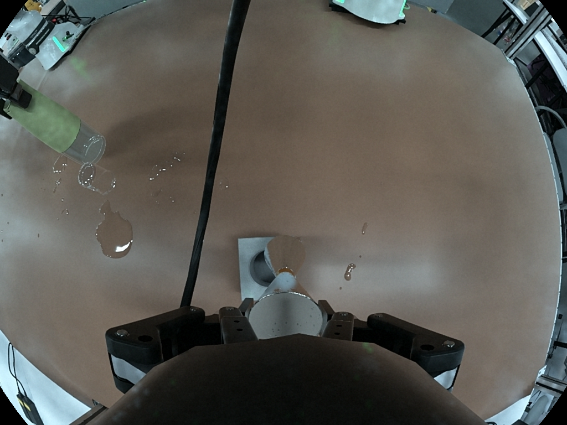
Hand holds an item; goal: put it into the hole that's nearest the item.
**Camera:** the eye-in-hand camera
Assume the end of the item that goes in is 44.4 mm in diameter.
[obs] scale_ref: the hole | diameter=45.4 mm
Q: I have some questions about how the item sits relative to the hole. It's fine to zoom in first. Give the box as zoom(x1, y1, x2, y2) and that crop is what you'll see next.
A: zoom(220, 170, 400, 350)
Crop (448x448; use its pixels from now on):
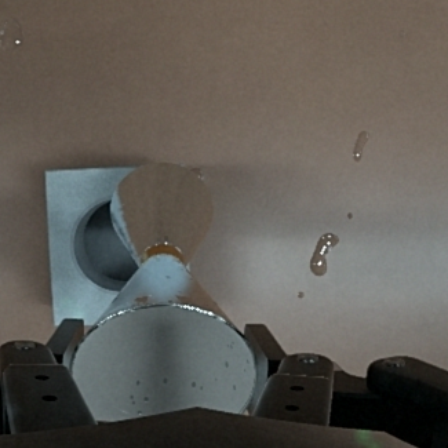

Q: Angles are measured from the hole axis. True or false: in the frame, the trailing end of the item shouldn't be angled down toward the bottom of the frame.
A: True

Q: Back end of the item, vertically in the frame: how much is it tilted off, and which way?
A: 21°, down

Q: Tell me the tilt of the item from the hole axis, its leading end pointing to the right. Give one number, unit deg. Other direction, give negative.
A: 0

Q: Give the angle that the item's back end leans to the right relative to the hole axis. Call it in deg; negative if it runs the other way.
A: 0

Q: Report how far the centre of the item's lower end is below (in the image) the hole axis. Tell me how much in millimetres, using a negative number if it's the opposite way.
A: -17.4

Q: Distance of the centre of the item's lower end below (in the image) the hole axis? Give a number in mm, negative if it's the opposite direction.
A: -17.4

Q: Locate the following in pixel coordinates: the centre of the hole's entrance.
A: [120, 245]

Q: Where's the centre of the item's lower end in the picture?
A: [162, 211]

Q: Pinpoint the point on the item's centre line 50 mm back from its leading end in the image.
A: [162, 264]

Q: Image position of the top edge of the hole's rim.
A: [120, 198]

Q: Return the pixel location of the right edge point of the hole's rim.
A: [167, 245]

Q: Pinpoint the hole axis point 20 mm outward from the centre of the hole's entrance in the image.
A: [117, 249]

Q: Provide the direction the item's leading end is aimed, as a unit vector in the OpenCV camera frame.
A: [0.00, -0.20, 0.98]

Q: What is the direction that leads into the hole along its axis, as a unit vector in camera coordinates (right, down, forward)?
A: [0.00, 0.16, 0.99]

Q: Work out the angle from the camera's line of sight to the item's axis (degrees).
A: 22°

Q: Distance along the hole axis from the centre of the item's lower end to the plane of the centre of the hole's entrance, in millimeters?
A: Unclear when looking along the axis: probably 19 to 48 mm. A look from the side would help.

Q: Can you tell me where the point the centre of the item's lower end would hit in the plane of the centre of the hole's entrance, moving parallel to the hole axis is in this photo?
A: [161, 209]

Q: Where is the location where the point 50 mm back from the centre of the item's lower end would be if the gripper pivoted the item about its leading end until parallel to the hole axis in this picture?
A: [162, 214]
